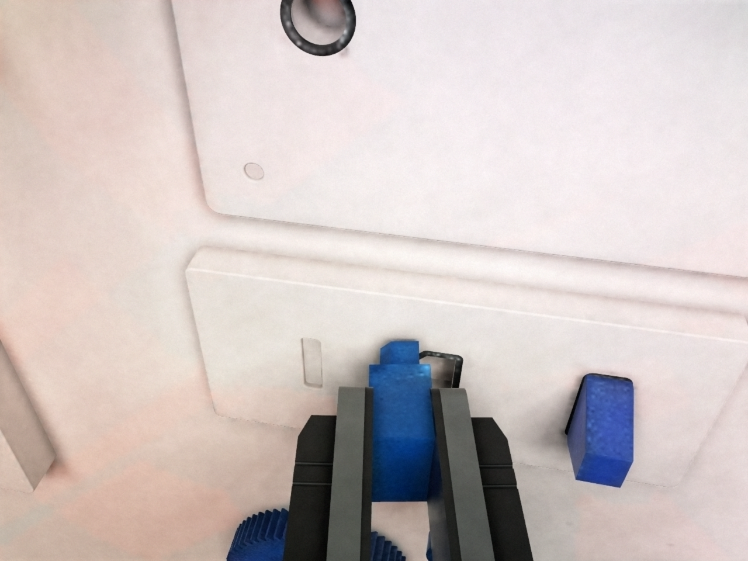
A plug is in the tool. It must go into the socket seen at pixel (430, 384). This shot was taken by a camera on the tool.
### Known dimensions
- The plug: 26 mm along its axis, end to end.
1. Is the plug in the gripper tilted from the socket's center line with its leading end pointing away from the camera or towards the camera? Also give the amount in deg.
Away, 1°
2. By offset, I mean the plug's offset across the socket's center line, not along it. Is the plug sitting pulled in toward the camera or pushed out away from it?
Pulled in toward the camera, 6.5 mm.
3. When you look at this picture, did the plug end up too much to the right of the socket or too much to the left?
left
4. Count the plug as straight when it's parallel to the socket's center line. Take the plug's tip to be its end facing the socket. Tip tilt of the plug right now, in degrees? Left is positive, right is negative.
+10°
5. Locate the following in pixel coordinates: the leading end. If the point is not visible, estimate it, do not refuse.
x=398, y=367
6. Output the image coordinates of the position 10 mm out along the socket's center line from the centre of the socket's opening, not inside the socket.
x=425, y=419
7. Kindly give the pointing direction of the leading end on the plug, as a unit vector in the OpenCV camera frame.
[0.00, -0.65, 0.76]
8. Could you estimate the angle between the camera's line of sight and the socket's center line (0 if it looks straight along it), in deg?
49°
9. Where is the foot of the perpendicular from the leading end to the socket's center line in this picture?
x=429, y=393
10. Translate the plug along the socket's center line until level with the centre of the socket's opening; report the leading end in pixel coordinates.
x=399, y=359
